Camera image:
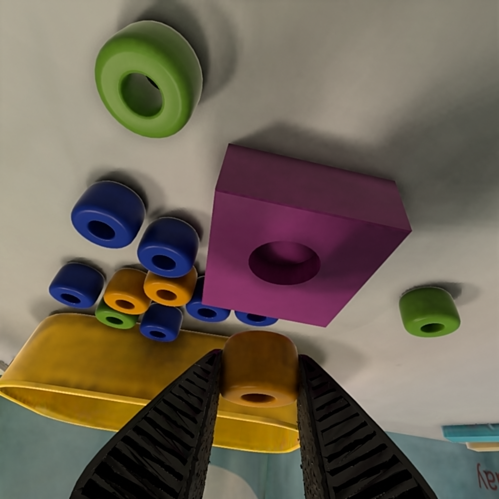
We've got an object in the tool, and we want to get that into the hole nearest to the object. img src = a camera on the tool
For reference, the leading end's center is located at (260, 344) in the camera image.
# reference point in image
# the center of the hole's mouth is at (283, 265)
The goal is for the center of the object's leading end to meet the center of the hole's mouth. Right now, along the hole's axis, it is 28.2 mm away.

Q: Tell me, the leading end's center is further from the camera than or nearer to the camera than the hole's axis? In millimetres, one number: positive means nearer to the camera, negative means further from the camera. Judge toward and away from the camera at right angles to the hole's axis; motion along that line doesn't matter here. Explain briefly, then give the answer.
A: Leading end at (260, 344), hole at (283, 265)
Gap along the axis ≈ 28.2 mm
Pushed straight in, it lands at (265, 282)
Its miss has a component of 18.9 px further from the camera
Scale that way ≈ 1.39 px/mm
Offset = 18.9 / 1.39 = 13.6 mm
Answer: -13.6
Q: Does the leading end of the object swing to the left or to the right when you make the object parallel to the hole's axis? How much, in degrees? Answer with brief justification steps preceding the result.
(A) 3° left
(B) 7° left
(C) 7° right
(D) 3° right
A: Leading end at (260, 344)
10 mm back along its center line: (259, 371)
If it were straight, that would be at (258, 371)
The difference has a component of 1.3 px to the right
At about 2.8 px/mm, that's 1.3 / 2.8 = 0.5 mm
Its tail end leans asin(0.5 / 10) = 3° that way, so its leading end points to the left
Answer: D
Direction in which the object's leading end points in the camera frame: [0.06, -0.75, 0.65]
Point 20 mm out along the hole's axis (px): (282, 308)
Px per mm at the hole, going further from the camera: 1.5
